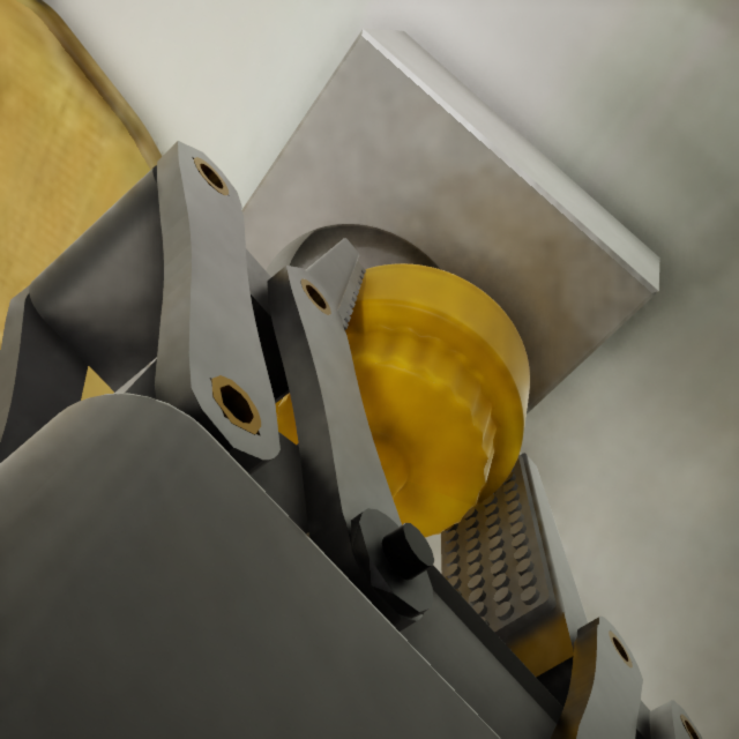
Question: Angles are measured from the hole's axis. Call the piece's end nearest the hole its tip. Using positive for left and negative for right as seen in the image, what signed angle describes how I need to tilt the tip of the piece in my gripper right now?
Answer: -6°
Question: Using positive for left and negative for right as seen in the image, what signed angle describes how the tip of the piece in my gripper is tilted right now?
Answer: 6°
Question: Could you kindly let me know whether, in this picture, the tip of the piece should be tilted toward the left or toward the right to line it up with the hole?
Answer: The tip should be tilted toward the right.
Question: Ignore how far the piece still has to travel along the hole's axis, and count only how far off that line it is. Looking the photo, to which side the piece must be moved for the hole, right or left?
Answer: Left
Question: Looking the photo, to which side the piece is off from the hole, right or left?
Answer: Right
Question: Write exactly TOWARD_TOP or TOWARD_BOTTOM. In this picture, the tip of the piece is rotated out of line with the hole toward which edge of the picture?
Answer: TOWARD_TOP
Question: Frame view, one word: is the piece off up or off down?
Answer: down
